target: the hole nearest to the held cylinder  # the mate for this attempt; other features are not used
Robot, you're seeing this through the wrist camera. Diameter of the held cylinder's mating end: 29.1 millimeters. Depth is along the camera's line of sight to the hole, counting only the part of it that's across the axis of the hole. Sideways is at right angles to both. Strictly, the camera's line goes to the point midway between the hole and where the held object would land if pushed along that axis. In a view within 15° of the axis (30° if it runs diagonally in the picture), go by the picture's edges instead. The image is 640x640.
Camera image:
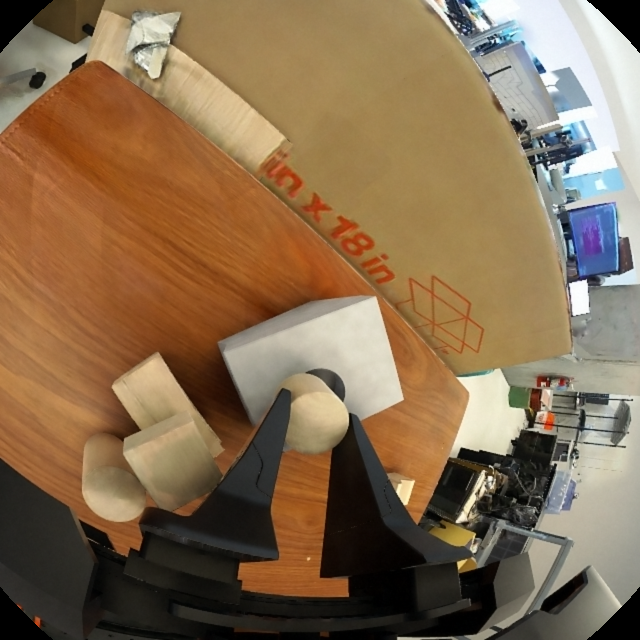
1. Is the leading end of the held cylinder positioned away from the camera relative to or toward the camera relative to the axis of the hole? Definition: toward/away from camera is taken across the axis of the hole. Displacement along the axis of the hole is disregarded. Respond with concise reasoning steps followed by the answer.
Leading end at (301,400), hole at (318,395)
Gap along the axis ≈ 8.1 mm
Pushed straight in, it lands at (299,395)
Its miss has a component of 9.8 px toward the camera
Scale that way ≈ 1.7 px/mm
Offset = 9.8 / 1.7 = 5.8 mm
Answer: Toward
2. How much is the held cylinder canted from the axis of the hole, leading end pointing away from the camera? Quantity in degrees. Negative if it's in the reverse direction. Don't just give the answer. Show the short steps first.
Leading end at (301,400)
30 mm back along its center line: (316,424)
If it were straight, that would be at (315,426)
The difference has a component of 0.6 px toward the camera
At about 2.1 px/mm, that's 0.6 / 2.1 = 0.3 mm
Its back end leans asin(0.3 / 30) = 1° that way, so its leading end points away from the camera
Answer: 1
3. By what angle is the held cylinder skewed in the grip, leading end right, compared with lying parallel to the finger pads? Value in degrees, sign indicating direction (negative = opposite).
0
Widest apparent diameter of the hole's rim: 55 px
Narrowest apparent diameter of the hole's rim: 50 px
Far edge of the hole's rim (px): (331,415)
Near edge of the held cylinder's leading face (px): (287,377)
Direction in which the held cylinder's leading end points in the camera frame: [-0.26, -0.07, 0.96]
